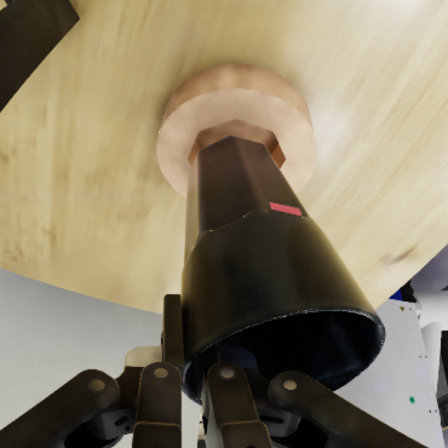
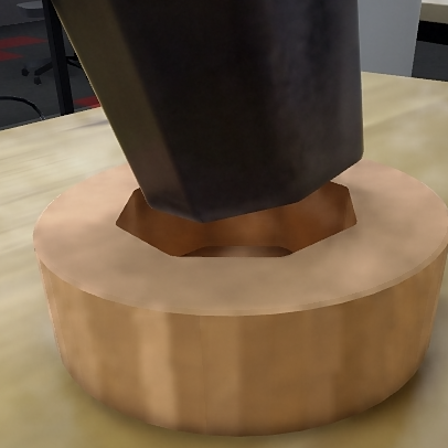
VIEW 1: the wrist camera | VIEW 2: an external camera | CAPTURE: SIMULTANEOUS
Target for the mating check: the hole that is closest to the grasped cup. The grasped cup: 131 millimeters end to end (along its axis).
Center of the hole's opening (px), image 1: [236, 159]
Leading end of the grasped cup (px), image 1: [231, 173]
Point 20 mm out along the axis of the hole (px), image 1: [235, 182]
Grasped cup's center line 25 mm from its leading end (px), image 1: [238, 198]
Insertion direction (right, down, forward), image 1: [0.02, -0.62, 0.78]
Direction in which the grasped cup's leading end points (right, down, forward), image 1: [-0.16, -0.49, 0.86]
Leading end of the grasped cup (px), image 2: [253, 169]
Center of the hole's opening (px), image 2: [235, 205]
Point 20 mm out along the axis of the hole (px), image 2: [233, 121]
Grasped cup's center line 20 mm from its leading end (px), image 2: [232, 86]
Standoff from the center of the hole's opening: 7.8 mm
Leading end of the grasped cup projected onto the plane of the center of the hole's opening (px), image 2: [253, 199]
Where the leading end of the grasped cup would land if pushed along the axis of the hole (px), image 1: [232, 164]

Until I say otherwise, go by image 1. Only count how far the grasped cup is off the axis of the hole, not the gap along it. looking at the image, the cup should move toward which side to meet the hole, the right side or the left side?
the right side

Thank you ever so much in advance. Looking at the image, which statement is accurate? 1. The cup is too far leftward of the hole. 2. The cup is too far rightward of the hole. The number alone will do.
1

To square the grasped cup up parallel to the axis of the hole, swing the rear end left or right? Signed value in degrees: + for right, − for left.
-10

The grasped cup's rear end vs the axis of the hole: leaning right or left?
Right

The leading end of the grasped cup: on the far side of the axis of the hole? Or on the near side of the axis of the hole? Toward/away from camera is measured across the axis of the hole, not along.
Far side

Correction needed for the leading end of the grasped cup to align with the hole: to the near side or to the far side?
Near side

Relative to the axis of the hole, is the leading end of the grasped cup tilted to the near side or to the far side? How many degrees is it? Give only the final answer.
9° to the far side

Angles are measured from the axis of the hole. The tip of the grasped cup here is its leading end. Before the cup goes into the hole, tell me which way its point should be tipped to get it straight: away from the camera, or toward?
Toward

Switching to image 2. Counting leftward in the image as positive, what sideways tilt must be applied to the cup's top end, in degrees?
-13°
